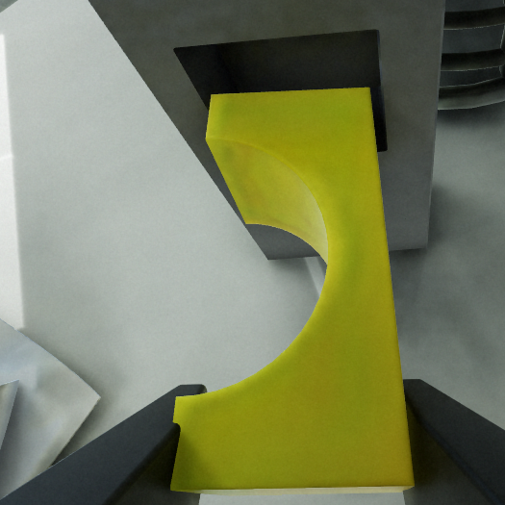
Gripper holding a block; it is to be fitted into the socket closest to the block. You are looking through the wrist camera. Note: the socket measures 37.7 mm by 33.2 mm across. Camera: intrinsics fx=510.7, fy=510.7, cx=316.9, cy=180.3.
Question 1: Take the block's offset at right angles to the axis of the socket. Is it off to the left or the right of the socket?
right

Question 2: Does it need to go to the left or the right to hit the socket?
left

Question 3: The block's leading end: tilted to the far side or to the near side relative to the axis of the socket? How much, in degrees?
far side, 3.2°

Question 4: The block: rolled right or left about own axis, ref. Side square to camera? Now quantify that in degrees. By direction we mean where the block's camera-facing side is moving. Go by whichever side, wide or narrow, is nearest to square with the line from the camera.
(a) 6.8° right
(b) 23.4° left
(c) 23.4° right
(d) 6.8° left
d

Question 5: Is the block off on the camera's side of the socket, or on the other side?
the other side

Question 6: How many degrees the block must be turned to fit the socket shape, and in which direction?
3.7° counterclockwise

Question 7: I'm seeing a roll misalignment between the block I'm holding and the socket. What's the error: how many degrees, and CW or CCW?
3.7° CW

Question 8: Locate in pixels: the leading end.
(300, 140)

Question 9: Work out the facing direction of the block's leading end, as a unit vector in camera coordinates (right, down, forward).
[-0.02, -0.84, 0.54]

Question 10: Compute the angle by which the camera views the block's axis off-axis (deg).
53.0°

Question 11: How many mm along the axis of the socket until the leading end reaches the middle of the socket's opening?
1.3 mm

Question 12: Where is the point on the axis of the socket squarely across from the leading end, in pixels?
(295, 112)

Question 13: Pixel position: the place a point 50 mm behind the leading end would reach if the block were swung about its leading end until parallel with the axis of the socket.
(302, 408)

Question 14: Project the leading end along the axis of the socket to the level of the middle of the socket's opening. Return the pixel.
(300, 135)
